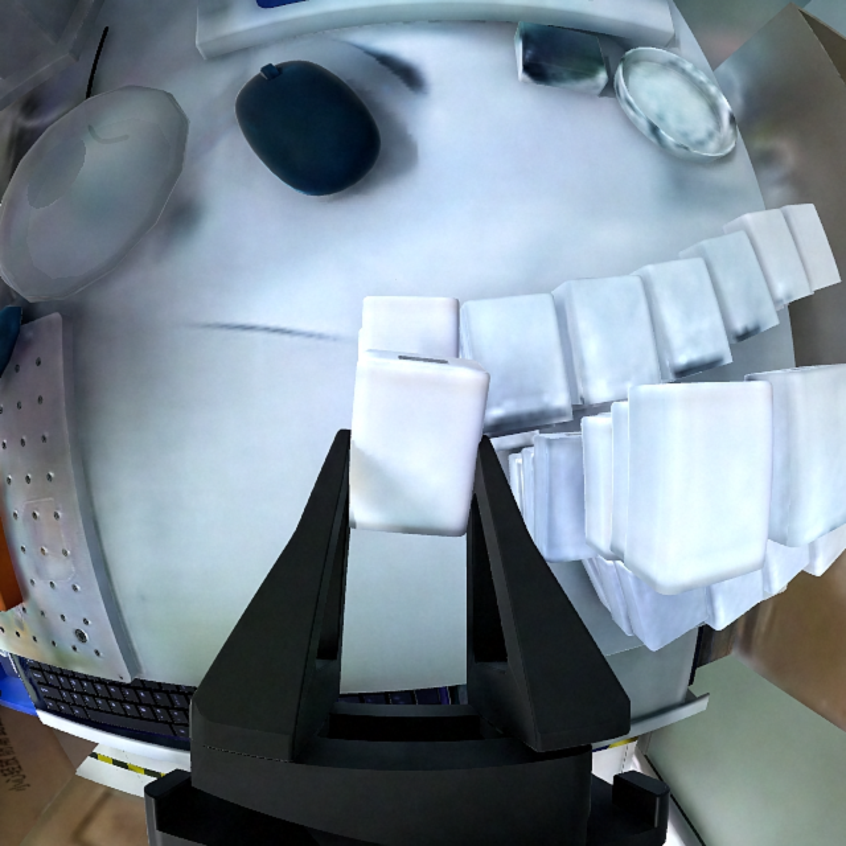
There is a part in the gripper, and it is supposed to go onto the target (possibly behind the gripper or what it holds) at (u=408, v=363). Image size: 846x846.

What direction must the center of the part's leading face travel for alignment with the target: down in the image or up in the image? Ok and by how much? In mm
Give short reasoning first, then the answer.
Lower end at (413, 428), target at (408, 363)
Gap along the axis ≈ 12.8 mm
Pushed straight on, it lands at (413, 425)
Its miss has a component of 62.7 px down in the image
Scale that way ≈ 3.02 px/mm
Offset = 62.7 / 3.02 = 20.8 mm
=> 20.8 mm up

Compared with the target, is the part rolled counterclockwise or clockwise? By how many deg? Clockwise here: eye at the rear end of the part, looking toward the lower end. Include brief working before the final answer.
Across its lower end, its midline runs from (359, 423) to (466, 433)
Matched to the target, that would run from (359, 428) to (467, 427)
So it's rolled about 6° clockwise
=> 6° clockwise

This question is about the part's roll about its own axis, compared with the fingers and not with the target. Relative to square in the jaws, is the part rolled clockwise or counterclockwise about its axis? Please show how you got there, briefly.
Across its lower end, its midline runs from (359, 423) to (466, 433)
Square in the fingers, that would run from (359, 425) to (466, 430)
So it's rolled about 3° clockwise
=> clockwise

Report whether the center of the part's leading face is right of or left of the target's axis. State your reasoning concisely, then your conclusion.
Lower end at (413, 428), target at (408, 363)
Gap along the axis ≈ 12.8 mm
Pushed straight on, it lands at (413, 425)
Its miss has a component of 4.3 px right
Scale that way ≈ 3.03 px/mm
Offset = 4.3 / 3.03 = 1.4 mm
=> right

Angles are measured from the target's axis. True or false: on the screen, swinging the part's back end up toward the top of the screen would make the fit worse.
False

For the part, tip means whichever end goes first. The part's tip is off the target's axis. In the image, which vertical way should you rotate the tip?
Down
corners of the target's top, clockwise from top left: (361, 297), (455, 296), (456, 430), (362, 431)
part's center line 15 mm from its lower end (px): (414, 446)
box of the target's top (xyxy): [361, 296, 456, 431]
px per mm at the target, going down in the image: 3.0
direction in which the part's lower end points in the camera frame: [-0.04, -0.32, 0.95]
